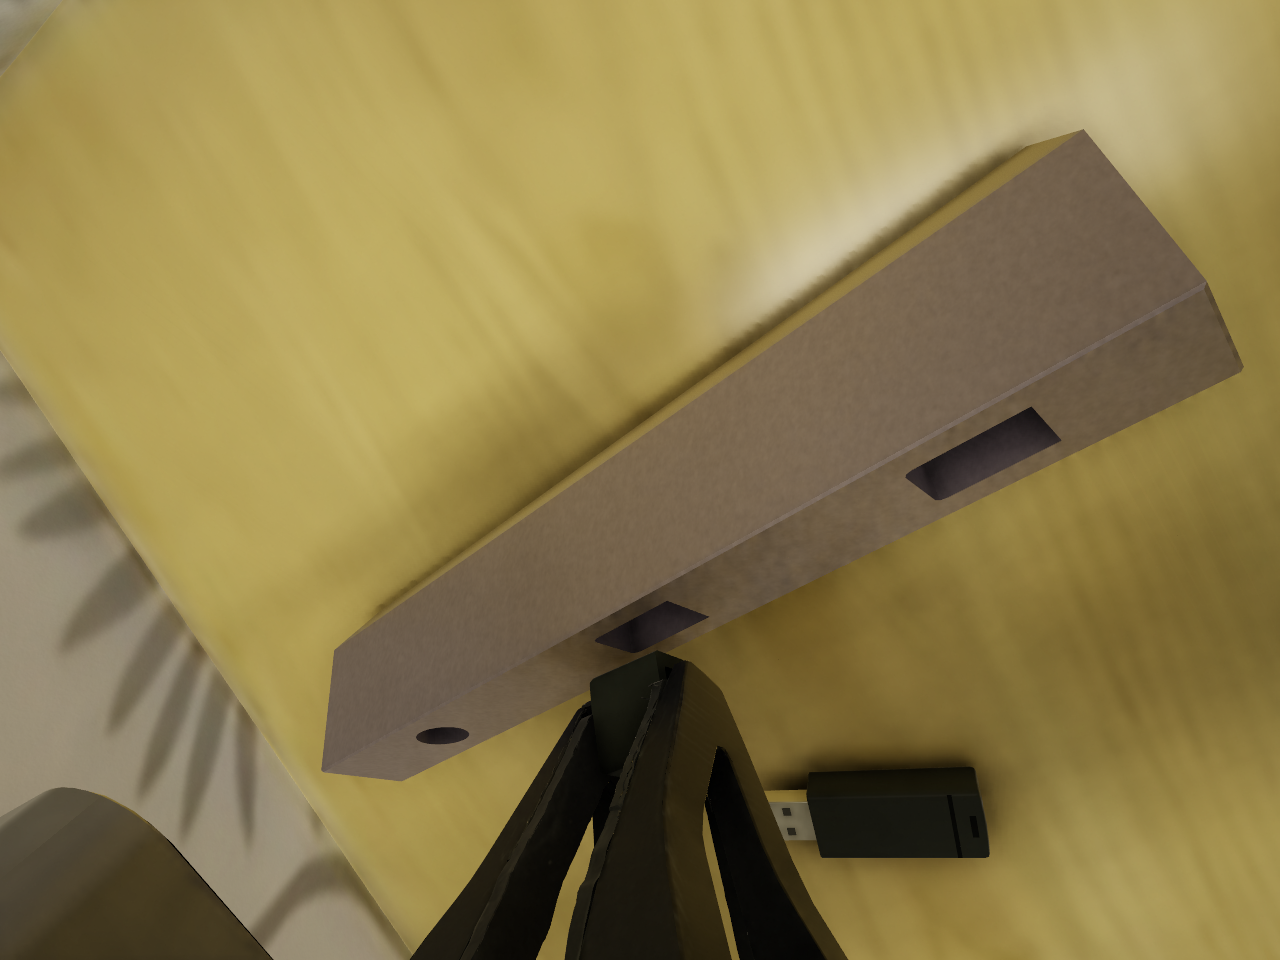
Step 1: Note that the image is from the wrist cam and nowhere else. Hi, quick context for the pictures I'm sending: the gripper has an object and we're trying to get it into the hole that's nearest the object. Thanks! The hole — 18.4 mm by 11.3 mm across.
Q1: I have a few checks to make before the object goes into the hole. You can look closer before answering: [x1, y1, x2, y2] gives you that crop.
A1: [520, 530, 800, 810]
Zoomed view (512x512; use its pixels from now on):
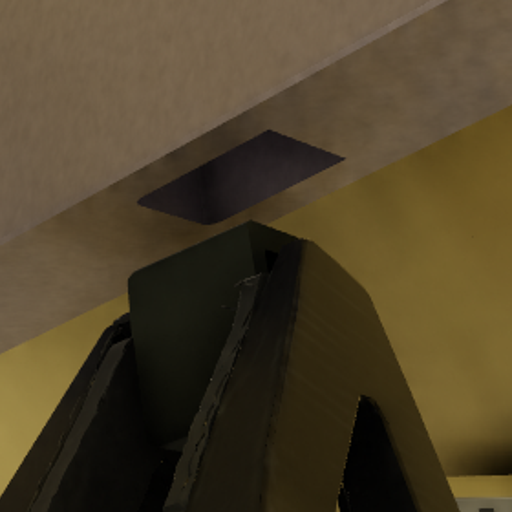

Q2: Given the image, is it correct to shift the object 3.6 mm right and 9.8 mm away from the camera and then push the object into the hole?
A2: No. That move goes the wrong way. Turn the object 5° counterclockwise, as seen from its tail end. Move the object 3.6 mm right and 9.8 mm towards the camera. Then guide it straight in.

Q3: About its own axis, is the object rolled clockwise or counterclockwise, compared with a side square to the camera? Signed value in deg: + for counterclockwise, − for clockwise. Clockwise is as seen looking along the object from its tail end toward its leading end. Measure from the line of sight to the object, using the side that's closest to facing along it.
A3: 35

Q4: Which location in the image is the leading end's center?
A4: [211, 255]

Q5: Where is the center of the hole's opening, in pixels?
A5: [238, 180]

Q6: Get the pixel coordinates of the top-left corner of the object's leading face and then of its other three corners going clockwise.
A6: [121, 273], [246, 218], [300, 238], [179, 290]

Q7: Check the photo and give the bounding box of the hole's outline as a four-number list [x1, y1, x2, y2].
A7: [131, 129, 346, 226]

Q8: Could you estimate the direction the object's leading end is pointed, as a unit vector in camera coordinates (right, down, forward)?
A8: [-0.15, -0.81, 0.56]

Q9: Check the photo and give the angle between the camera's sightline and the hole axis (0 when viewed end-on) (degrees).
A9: 66

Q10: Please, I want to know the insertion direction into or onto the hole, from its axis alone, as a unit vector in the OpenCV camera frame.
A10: [-0.12, -0.81, 0.57]

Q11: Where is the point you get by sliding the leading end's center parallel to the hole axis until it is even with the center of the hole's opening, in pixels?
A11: [207, 225]
